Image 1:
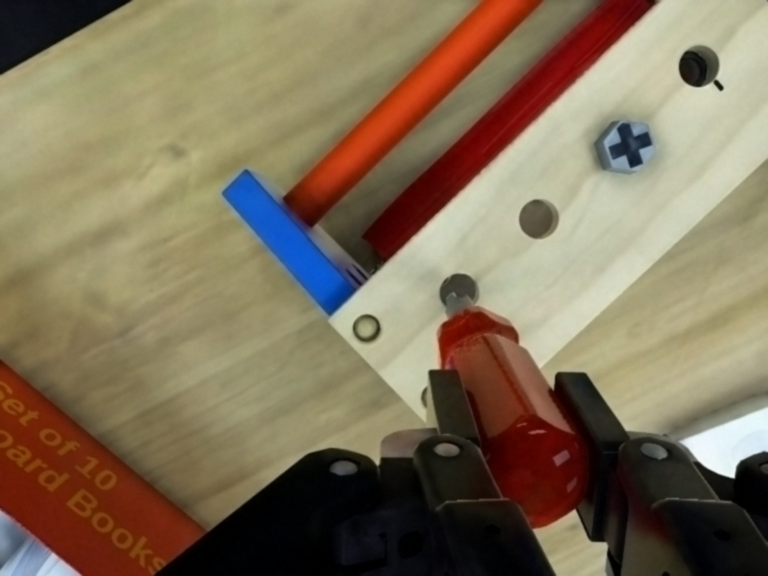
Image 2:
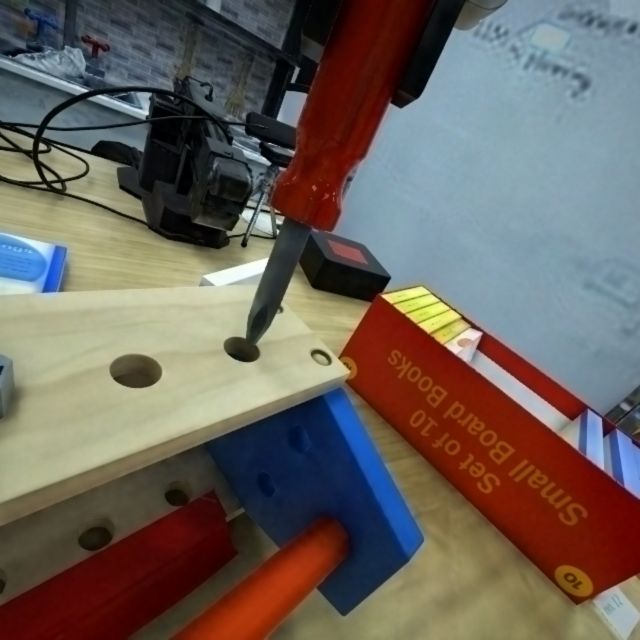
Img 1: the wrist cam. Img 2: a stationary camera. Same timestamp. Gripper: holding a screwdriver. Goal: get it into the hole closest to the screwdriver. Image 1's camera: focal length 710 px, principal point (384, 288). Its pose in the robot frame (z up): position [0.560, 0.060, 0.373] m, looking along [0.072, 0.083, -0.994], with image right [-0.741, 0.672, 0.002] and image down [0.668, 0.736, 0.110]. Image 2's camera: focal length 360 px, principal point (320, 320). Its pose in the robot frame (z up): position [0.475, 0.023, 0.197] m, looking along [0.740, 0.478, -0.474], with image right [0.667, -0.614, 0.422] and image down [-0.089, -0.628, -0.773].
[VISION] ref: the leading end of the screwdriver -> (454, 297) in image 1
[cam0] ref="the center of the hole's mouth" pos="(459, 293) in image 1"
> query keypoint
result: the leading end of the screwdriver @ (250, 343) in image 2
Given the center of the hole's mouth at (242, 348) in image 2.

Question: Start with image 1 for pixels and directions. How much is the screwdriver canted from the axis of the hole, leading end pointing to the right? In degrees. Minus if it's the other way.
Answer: -1
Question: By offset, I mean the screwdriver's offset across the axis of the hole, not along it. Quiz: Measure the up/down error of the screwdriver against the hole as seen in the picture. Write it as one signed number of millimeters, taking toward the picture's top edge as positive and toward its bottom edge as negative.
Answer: -1.3 mm
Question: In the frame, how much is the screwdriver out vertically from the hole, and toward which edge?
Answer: 1.3 mm, toward the bottom edge
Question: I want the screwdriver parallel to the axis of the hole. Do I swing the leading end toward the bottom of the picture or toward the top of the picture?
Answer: Down
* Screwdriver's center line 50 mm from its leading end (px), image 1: (473, 342)
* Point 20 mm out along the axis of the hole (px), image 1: (465, 299)
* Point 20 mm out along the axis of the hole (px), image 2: (259, 309)
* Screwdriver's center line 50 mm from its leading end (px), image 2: (297, 225)
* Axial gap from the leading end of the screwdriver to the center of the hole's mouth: 3.0 mm
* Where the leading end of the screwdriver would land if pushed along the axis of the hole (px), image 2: (247, 348)
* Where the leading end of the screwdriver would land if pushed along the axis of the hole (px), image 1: (453, 296)
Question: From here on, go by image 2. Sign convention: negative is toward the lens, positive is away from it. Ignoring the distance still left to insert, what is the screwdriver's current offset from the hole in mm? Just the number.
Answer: 1.5
